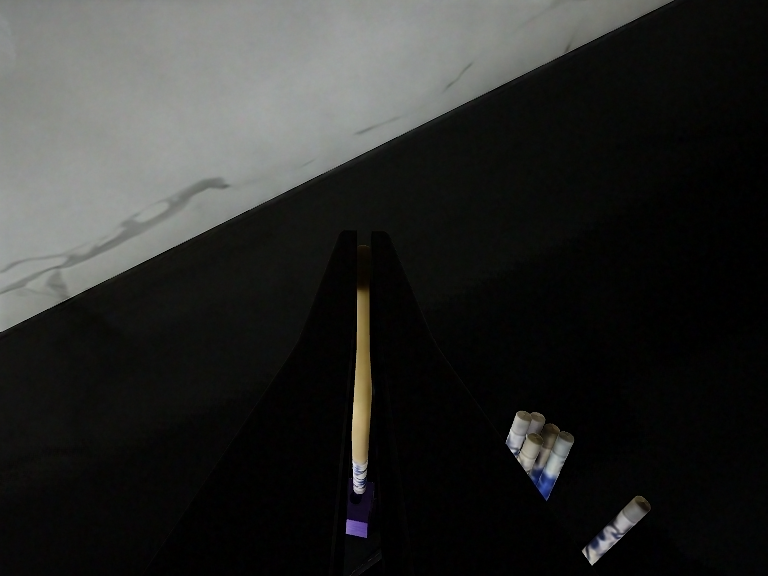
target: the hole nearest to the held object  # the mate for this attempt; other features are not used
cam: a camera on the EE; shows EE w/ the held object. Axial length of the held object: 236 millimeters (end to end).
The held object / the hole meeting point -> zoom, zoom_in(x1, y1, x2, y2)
zoom_in(310, 460, 410, 560)
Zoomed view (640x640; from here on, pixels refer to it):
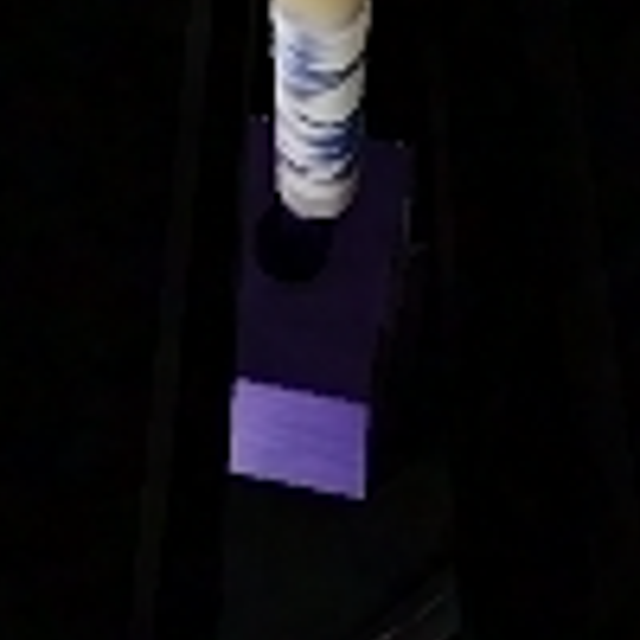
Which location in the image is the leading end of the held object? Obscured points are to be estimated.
(318, 177)
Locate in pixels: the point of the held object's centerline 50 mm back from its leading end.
(320, 50)
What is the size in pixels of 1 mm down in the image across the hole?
10.2
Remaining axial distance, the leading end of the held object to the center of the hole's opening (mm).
Hard to tell when looking along the axis: roughly 29 to 67 mm. A look from the side would help.
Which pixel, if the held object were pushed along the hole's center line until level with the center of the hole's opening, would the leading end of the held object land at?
(320, 292)
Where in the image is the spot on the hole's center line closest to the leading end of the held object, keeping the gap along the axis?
(287, 122)
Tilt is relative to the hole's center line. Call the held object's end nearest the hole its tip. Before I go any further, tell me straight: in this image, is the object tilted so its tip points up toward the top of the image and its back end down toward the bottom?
Yes
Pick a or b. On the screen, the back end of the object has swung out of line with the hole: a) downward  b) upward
a
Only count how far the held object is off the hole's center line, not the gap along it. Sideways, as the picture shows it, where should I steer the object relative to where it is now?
Further left
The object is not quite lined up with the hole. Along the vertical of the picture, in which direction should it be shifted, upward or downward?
Upward
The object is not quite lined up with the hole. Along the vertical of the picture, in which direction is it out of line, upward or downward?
Downward
